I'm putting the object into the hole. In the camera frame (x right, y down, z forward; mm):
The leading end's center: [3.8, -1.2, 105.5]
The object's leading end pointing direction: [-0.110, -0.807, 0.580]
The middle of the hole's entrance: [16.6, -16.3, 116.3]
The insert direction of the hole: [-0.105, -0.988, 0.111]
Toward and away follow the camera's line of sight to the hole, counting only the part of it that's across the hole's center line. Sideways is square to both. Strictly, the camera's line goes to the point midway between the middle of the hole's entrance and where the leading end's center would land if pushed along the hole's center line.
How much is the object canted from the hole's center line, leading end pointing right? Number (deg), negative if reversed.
-4
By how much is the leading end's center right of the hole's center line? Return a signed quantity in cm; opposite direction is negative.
-1.33
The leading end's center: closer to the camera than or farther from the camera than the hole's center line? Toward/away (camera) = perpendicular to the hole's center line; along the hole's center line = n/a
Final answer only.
closer
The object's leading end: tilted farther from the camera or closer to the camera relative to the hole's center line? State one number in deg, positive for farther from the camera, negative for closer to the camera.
+29
